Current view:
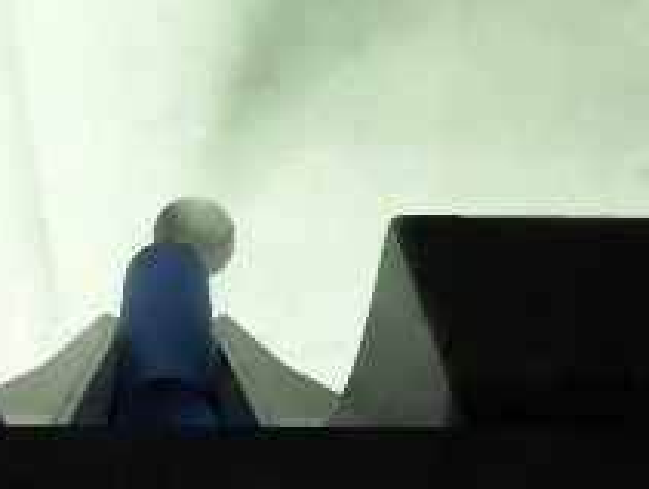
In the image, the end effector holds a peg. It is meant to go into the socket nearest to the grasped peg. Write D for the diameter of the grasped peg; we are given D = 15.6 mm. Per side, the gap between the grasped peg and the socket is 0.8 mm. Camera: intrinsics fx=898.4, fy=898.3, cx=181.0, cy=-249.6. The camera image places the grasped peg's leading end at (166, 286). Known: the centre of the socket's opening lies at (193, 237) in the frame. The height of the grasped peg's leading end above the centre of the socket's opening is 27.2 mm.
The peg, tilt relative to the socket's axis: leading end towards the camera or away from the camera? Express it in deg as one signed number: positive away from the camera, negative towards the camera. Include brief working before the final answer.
If it were straight, the peg would be seen about 30° from end-on
It's seen about 21° from end-on
Its rear end leans 30 - 21 = 9° towards the camera, so its leading end points away from the camera
Answer: +9
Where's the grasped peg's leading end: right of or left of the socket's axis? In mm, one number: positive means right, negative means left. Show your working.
Leading end at (166, 286), socket at (193, 237)
Gap along the axis ≈ 27.2 mm
Pushed straight in, it lands at (176, 211)
Its miss has a component of 20.1 px left
Scale that way ≈ 4.74 px/mm
Offset = 20.1 / 4.74 = 4.2 mm
Answer: -4.2
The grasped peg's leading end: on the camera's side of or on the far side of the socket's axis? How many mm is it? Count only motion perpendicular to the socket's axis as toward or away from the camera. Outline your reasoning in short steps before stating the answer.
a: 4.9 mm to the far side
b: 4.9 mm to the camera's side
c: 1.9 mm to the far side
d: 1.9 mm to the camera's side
Leading end at (166, 286), socket at (193, 237)
Gap along the axis ≈ 27.2 mm
Pushed straight in, it lands at (176, 211)
Its miss has a component of 23.3 px towards the camera
Scale that way ≈ 4.75 px/mm
Offset = 23.3 / 4.75 = 4.9 mm
Answer: b
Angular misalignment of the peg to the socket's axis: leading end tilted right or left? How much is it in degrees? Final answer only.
left, 3°
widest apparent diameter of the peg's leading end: 94 px
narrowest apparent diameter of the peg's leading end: 86 px
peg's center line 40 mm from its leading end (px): (165, 407)
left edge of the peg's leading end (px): (123, 280)
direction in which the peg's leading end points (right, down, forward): [-0.01, 0.17, 0.99]
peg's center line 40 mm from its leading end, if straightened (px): (143, 455)
